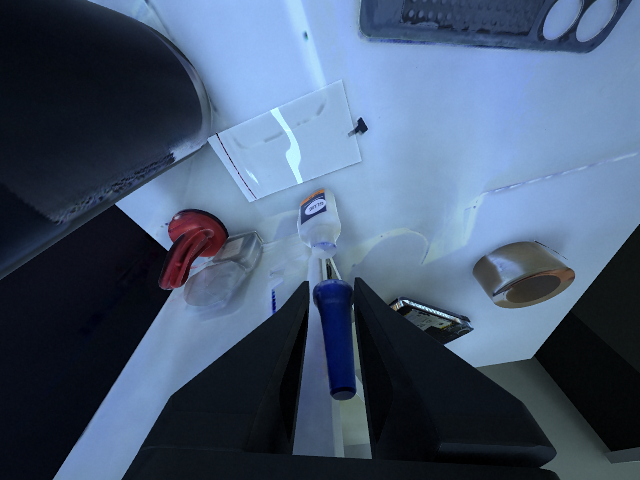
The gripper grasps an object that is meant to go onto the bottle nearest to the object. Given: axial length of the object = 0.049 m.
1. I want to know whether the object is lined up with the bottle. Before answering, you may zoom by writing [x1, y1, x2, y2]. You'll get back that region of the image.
[180, 180, 450, 450]
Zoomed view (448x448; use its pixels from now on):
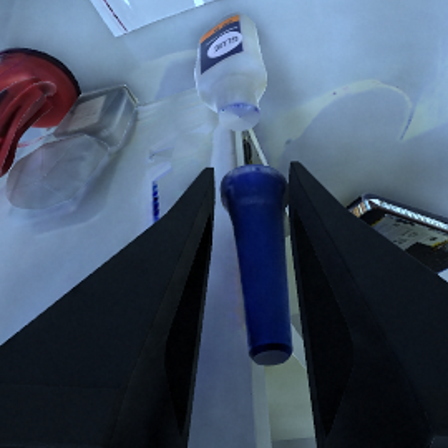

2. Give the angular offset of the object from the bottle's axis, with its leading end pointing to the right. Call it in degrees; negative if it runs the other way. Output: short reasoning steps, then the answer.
Leading end at (253, 186)
30 mm back along its center line: (263, 273)
If it were straight, that would be at (263, 279)
The difference has a component of 0.0 px to the left
At about 3.79 px/mm, that's 0.0 / 3.79 = 0.0 mm
Its tail end leans asin(0.0 / 30) = 0° that way
Answer: 0

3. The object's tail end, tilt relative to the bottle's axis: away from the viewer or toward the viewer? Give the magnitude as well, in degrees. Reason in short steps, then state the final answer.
If it were straight, the object would be seen about 54° from end-on
It's seen about 48° from end-on
Its tail end leans 54 - 48 = 6° toward the viewer, so its leading end points away from the viewer
Answer: toward, 6°

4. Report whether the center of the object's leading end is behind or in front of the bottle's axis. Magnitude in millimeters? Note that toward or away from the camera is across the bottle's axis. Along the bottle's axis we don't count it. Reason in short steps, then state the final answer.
Leading end at (253, 186), bottle at (239, 116)
Gap along the axis ≈ 36.5 mm
Pushed straight on, it lands at (245, 114)
Its miss has a component of 1.9 px toward the viewer
Scale that way ≈ 1.77 px/mm
Offset = 1.9 / 1.77 = 1.1 mm
Answer: in front, 1.1 mm

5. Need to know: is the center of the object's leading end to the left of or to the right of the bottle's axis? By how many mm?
right, 2.7 mm

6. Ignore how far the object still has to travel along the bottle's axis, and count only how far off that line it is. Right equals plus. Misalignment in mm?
2.7 mm
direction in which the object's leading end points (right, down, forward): [-0.03, -0.55, 0.84]
